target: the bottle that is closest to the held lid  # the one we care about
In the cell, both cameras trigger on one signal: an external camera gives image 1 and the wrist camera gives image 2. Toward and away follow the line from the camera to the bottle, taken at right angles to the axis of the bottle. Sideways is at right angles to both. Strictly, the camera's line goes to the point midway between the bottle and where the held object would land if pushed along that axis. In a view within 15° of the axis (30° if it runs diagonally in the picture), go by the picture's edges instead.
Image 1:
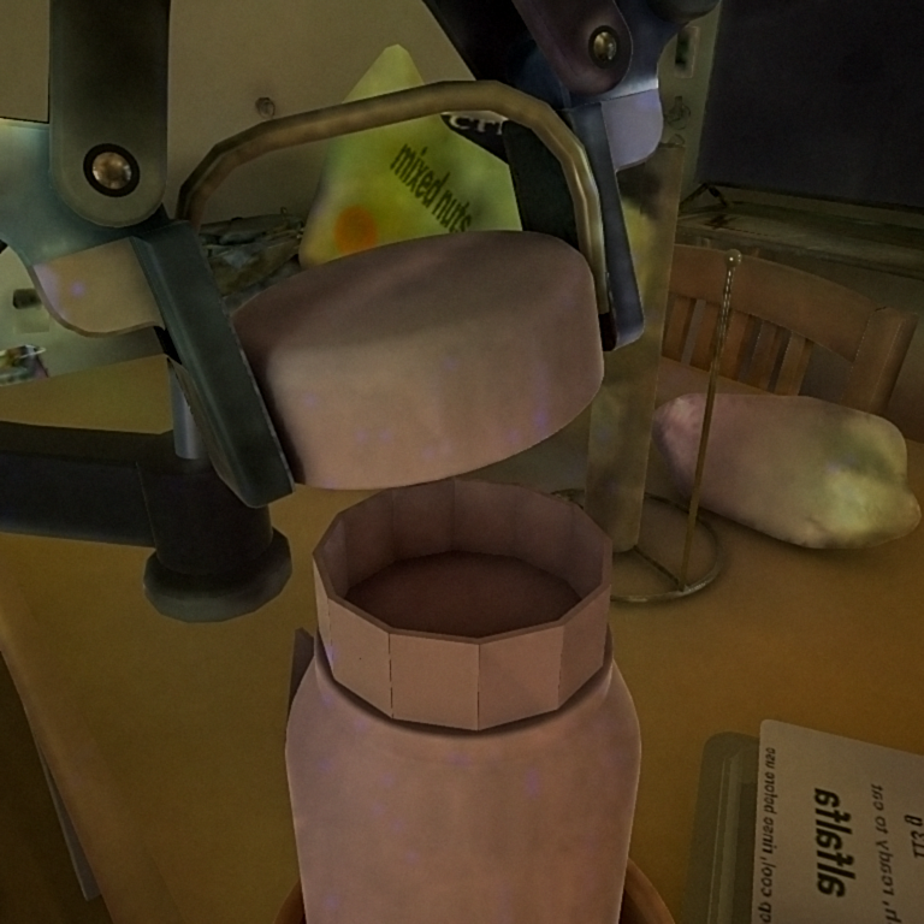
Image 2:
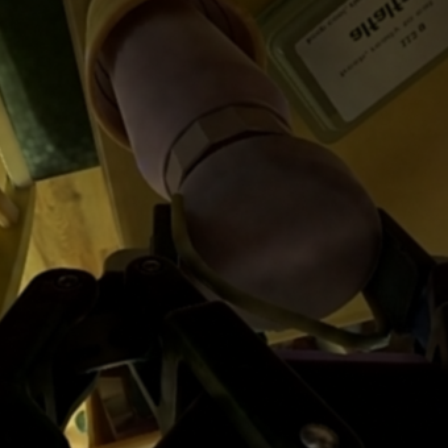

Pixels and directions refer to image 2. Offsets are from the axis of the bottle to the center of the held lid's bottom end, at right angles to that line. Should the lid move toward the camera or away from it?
away
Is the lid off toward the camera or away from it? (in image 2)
toward
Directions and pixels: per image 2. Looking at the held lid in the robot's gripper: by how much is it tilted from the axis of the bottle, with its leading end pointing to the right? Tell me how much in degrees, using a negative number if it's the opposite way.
+8
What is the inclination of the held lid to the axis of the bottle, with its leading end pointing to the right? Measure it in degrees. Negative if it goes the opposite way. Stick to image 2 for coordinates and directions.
+8
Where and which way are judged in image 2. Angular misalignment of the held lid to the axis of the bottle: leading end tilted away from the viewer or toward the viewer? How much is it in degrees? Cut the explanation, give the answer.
Away, 9°
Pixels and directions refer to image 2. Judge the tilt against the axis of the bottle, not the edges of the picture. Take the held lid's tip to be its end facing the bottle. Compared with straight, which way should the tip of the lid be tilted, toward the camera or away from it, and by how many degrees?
Toward the camera, 9°
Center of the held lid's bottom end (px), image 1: (424, 395)
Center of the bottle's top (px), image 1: (464, 547)
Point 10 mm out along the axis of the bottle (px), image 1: (464, 497)
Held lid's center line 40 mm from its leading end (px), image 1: (363, 144)
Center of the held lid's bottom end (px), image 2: (265, 221)
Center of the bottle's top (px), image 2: (245, 190)
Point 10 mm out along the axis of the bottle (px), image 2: (255, 206)
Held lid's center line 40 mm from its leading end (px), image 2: (295, 311)
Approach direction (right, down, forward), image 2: [-0.17, -0.51, 0.84]
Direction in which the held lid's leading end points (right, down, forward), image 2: [0.03, -0.46, 0.89]
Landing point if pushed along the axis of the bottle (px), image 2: (237, 176)
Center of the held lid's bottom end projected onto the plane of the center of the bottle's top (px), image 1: (426, 535)
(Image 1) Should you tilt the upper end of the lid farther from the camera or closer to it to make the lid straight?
farther
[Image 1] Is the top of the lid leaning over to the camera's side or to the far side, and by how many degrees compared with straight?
To the camera's side, 2 degrees.
